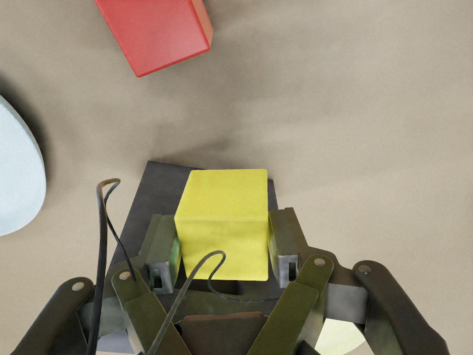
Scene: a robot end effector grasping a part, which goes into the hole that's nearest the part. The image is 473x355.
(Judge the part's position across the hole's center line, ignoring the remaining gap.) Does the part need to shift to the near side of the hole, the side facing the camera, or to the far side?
near
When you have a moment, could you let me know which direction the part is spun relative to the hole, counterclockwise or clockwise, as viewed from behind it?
Clockwise
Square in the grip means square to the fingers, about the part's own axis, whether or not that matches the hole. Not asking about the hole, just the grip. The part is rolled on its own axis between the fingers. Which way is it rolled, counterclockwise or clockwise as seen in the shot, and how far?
Clockwise, 6°
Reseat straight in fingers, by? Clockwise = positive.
-6°
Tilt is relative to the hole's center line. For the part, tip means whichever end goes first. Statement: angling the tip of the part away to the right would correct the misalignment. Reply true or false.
false
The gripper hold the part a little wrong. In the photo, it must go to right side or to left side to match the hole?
Left side
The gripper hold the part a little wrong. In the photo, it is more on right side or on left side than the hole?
Right side
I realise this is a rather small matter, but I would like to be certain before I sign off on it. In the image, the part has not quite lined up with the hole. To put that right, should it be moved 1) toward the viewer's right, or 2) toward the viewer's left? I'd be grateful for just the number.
2
